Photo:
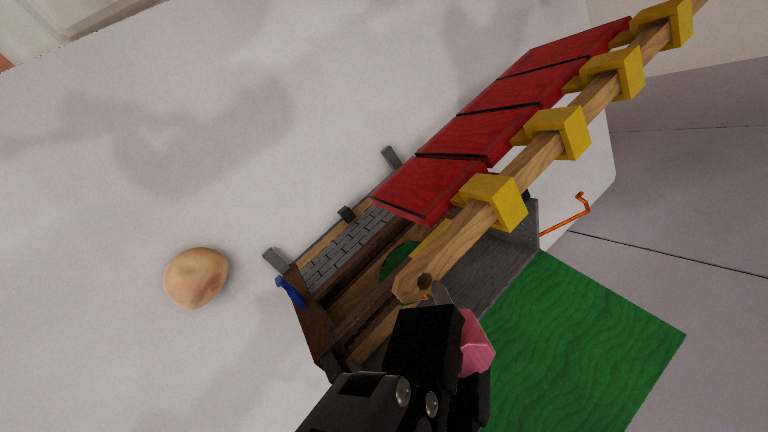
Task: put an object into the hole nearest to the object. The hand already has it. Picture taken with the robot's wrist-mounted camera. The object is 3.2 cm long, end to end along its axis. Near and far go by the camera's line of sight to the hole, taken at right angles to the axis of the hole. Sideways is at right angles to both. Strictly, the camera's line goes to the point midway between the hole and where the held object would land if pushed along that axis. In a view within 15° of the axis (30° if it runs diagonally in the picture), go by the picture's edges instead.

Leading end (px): (434, 282)
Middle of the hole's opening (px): (424, 281)
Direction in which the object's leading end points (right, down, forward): [-0.13, -0.43, 0.89]
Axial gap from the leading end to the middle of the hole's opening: 4 mm
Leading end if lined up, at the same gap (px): (431, 285)
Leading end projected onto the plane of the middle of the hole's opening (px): (428, 277)
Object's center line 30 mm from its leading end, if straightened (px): (503, 327)
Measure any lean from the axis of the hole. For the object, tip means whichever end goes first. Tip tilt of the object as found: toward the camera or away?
As found, the tip is tilted 6° away from the camera.
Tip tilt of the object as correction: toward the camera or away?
As correction, the tip should be tilted 6° toward the camera.
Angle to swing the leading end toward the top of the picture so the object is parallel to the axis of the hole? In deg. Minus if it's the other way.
-22
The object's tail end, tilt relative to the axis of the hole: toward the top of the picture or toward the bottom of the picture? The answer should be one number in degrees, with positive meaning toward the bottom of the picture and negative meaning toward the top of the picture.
22
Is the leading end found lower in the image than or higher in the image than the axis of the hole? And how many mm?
Higher, 2 mm
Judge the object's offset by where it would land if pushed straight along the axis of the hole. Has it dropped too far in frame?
No
